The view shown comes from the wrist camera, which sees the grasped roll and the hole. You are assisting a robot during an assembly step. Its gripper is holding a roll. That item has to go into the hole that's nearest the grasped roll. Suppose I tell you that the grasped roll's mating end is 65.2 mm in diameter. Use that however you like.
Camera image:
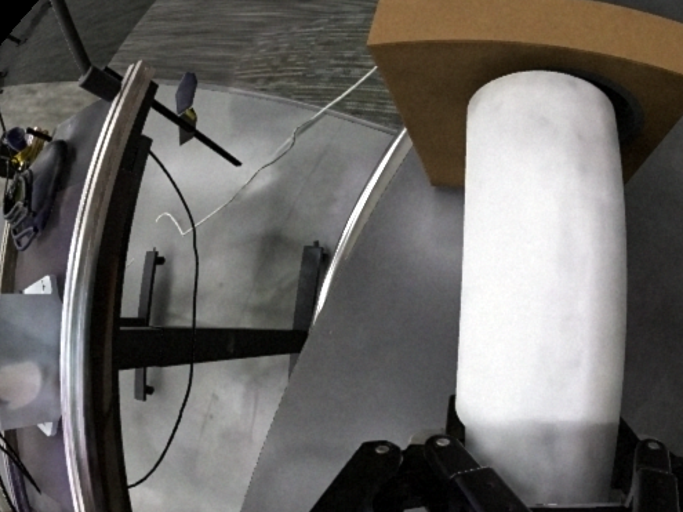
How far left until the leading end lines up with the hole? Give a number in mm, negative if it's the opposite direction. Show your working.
Leading end at (540, 115), hole at (561, 119)
Gap along the axis ≈ 7.4 mm
Pushed straight in, it lands at (540, 102)
Its miss has a component of 20.4 px left
Scale that way ≈ 2.17 px/mm
Offset = 20.4 / 2.17 = 9.4 mm
Answer: -9.4
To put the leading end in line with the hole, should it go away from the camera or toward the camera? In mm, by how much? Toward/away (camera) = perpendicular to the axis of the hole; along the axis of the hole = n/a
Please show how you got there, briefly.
Leading end at (540, 115), hole at (561, 119)
Gap along the axis ≈ 7.4 mm
Pushed straight in, it lands at (540, 102)
Its miss has a component of 14.8 px toward the camera
Scale that way ≈ 1.15 px/mm
Offset = 14.8 / 1.15 = 12.9 mm
Answer: away, 12.9 mm
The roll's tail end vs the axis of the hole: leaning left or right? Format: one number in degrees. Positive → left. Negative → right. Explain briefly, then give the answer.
Leading end at (540, 115)
50 mm back along its center line: (544, 215)
If it were straight, that would be at (537, 216)
The difference has a component of 7.2 px right
At about 2.47 px/mm, that's 7.2 / 2.47 = 2.9 mm
Its tail end leans asin(2.9 / 50) = 3° that way, so its leading end points left
Answer: -3
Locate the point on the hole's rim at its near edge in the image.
(562, 74)
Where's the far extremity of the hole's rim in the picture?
(559, 152)
